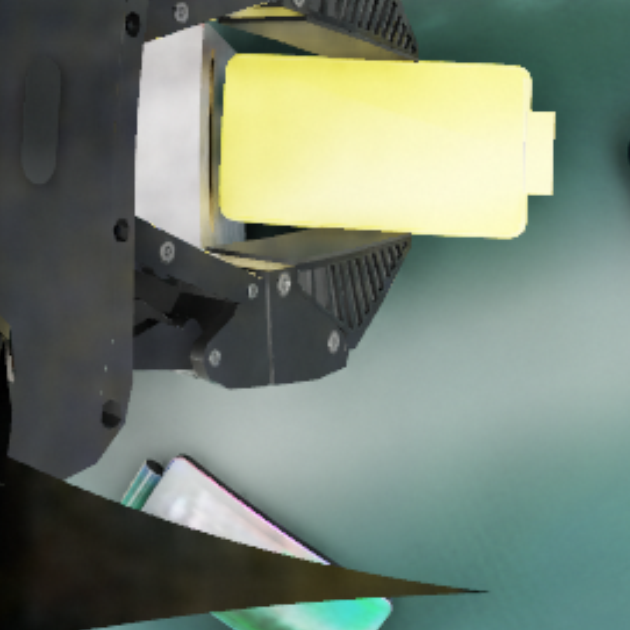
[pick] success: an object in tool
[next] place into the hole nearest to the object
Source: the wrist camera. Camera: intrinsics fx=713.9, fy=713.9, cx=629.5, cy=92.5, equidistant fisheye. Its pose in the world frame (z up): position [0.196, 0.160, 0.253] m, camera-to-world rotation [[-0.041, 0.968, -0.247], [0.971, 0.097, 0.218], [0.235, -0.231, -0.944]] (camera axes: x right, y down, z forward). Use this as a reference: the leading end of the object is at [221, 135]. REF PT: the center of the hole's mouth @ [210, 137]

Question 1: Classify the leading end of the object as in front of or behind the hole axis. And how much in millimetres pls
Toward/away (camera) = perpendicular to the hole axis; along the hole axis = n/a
Can't tell exactly from this view: probably between 7.0 mm in front and 4.0 mm behind. A closer look or another angle would help.

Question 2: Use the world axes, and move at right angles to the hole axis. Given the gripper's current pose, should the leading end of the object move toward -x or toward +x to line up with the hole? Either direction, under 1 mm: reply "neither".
neither

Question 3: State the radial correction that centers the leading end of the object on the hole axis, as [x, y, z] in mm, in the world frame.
[-0.3, 0.0, -3.6]

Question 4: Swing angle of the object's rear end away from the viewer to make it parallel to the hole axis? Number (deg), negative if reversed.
+5.8

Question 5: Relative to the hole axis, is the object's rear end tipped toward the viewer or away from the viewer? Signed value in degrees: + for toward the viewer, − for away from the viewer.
+5.8

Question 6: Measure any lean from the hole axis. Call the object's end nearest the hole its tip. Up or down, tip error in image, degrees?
Up 5.6°

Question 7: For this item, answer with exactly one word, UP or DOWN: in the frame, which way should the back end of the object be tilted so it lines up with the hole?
UP

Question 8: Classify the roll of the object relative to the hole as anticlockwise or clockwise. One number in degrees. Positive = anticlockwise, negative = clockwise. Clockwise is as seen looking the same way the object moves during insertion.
+8.5

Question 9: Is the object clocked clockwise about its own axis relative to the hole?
No

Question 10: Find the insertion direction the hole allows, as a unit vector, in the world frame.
[0.15, -0.99, 0.00]

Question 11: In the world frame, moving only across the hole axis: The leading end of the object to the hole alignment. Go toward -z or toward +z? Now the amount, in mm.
3.6 mm -z

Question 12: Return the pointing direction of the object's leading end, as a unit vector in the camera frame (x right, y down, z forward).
[-0.99, -0.05, -0.15]

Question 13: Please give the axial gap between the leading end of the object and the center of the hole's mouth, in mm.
5.0

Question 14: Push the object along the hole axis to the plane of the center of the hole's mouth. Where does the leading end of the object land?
[206, 136]

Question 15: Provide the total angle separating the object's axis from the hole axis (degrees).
8.0
